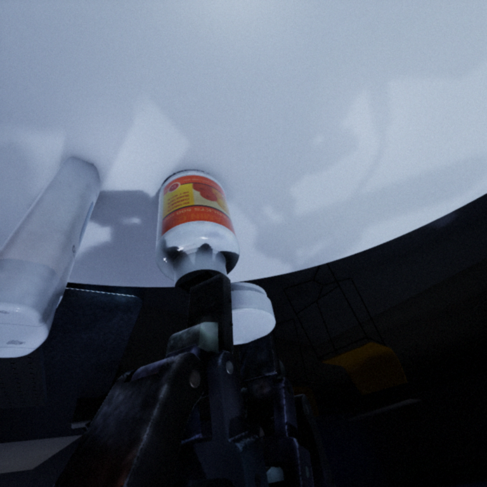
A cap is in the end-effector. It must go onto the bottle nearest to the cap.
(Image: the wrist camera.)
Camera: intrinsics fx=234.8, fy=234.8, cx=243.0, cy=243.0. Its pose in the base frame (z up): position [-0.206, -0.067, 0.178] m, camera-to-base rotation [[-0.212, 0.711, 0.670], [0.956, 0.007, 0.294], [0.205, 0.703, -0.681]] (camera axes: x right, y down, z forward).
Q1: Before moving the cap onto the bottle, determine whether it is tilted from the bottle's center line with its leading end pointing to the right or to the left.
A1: Right

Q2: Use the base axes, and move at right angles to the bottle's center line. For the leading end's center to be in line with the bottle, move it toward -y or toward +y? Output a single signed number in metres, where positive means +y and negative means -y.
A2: -0.0172

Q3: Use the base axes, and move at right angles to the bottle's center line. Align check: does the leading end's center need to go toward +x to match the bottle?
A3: Yes

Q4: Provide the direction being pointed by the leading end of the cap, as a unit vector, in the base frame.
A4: [0.01, 0.08, -1.00]

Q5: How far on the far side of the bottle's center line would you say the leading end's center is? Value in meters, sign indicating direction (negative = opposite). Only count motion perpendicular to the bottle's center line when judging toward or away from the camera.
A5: -0.0006

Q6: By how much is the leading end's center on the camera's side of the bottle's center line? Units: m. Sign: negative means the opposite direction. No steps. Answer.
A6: 0.0006

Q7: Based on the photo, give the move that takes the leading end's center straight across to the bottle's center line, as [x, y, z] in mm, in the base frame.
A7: [4.5, -17.2, 0.0]
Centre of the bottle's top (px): (202, 286)
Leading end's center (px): (235, 301)
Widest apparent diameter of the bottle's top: 54 px
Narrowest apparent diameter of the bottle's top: 31 px
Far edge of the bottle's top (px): (205, 300)
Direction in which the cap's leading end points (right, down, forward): [-0.13, -0.70, 0.71]
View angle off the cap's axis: 58°
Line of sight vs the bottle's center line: 55°
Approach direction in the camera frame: [-0.20, -0.70, 0.68]
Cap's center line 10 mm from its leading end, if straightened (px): (238, 317)
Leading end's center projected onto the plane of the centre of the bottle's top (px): (231, 280)
